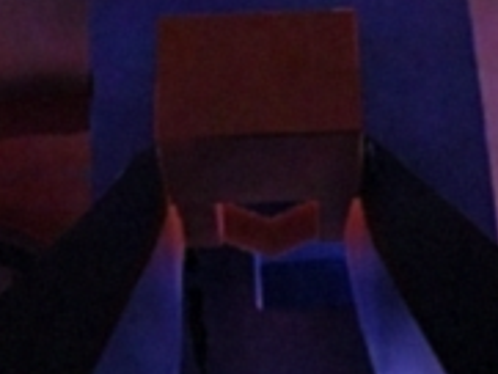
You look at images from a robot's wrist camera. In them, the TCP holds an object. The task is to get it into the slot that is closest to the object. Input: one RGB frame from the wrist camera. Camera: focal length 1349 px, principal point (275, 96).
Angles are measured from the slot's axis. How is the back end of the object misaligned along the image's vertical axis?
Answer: Tilted up
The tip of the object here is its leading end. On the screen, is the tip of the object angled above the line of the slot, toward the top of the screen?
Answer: No
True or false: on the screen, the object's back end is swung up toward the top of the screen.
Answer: True
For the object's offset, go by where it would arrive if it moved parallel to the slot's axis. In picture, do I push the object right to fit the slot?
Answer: Yes
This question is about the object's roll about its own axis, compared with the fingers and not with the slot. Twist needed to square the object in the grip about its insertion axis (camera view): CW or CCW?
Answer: CCW
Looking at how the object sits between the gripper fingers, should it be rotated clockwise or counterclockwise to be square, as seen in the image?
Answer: Counterclockwise
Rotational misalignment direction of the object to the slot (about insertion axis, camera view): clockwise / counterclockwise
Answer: clockwise
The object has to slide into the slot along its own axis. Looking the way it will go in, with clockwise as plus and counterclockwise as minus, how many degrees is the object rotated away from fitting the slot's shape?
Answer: +2°
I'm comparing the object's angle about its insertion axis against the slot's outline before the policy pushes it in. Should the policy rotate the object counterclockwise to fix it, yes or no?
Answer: Yes.
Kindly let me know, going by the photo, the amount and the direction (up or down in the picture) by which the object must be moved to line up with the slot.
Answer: Up, 1 mm
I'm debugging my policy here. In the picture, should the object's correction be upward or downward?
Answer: Upward
